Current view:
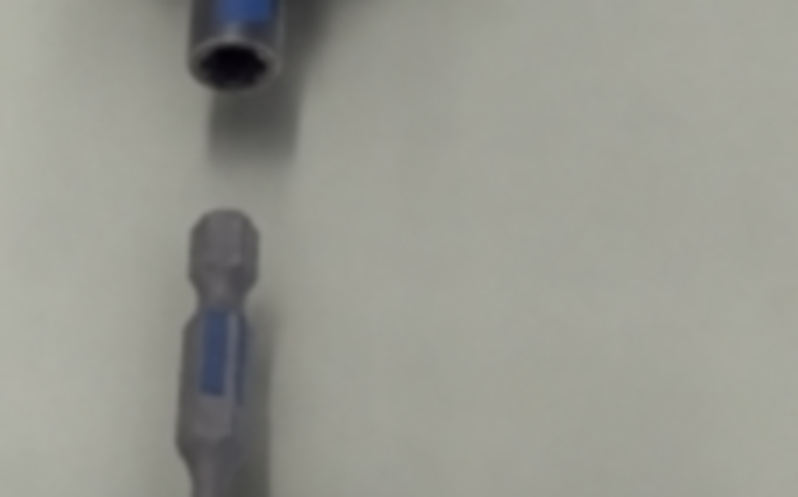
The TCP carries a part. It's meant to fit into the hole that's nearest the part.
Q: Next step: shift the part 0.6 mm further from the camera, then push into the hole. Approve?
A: Not yet. That move goes the wrong way. Swing the part's tail end 5° further from the camera, pivoting on its leading end. Shift the part 0.6 mm nearer to the camera. Then push it straight in.
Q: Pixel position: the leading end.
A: [225, 223]
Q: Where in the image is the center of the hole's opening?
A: [233, 67]
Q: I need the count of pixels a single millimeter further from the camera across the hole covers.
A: 5.5
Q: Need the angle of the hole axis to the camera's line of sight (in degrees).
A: 54
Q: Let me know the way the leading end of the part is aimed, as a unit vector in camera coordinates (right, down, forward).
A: [0.09, -0.87, 0.48]
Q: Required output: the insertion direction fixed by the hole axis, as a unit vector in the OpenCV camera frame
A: [0.09, -0.91, 0.41]
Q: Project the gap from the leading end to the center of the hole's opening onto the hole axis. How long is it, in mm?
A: 19.1 mm
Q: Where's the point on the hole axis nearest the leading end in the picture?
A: [223, 219]
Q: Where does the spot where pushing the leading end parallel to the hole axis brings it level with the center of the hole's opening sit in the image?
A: [235, 71]
